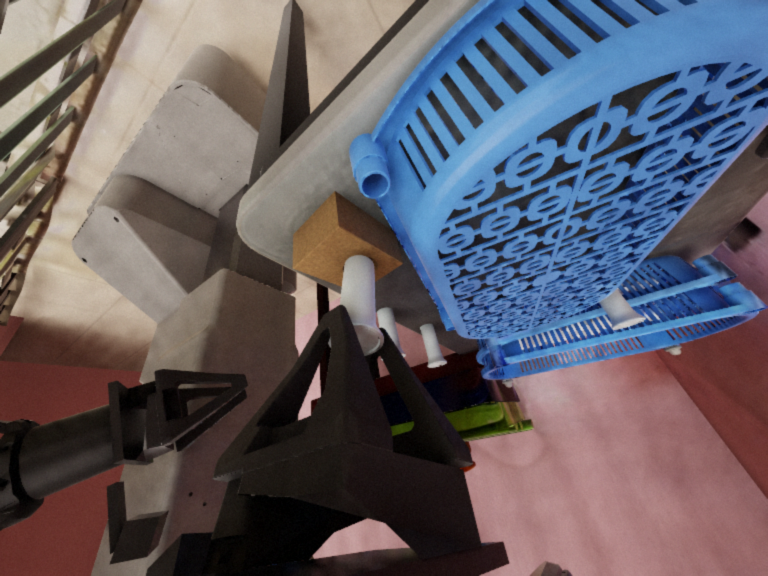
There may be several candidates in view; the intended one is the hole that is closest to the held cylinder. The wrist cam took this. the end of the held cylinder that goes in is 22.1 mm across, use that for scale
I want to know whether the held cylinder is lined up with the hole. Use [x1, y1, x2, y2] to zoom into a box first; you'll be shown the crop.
[300, 210, 470, 380]
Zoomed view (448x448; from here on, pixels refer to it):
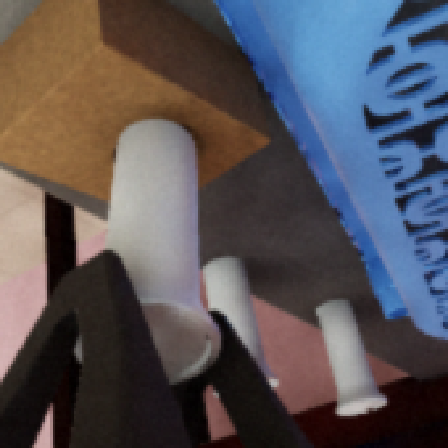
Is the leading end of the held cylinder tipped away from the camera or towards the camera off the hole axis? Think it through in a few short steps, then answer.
If it were straight, the held cylinder would be seen about 53° from end-on
It's seen about 39° from end-on
Its rear end leans 53 - 39 = 14° towards the camera, so its leading end points away from the camera
Answer: away
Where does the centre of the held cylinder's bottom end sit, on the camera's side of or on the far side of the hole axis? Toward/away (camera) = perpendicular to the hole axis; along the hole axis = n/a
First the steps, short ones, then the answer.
Leading end at (156, 149), hole at (160, 153)
Gap along the axis ≈ 4.7 mm
Pushed straight in, it lands at (154, 136)
Its miss has a component of 17.9 px towards the camera
Scale that way ≈ 2.08 px/mm
Offset = 17.9 / 2.08 = 8.6 mm
Answer: camera's side
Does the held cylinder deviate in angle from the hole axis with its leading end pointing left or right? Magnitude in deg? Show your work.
Leading end at (156, 149)
50 mm back along its center line: (150, 288)
If it were straight, that would be at (181, 313)
The difference has a component of 26.2 px left
At about 4.28 px/mm, that's 26.2 / 4.28 = 6.1 mm
Its rear end leans asin(6.1 / 50) = 7° that way, so its leading end points right
Answer: right, 7°
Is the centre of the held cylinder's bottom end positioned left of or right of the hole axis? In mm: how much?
left, 0.8 mm
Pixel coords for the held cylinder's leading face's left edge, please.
(117, 151)
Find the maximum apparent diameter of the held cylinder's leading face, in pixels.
78 px
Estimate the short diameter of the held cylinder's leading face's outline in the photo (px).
60 px
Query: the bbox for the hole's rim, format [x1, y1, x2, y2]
[112, 123, 206, 180]
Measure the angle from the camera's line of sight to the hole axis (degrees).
54°
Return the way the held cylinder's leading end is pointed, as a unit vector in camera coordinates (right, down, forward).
[-0.04, -0.70, 0.72]
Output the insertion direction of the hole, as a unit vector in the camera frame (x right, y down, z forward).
[-0.17, -0.84, 0.51]
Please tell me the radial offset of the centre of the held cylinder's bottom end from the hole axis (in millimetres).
8.7 mm
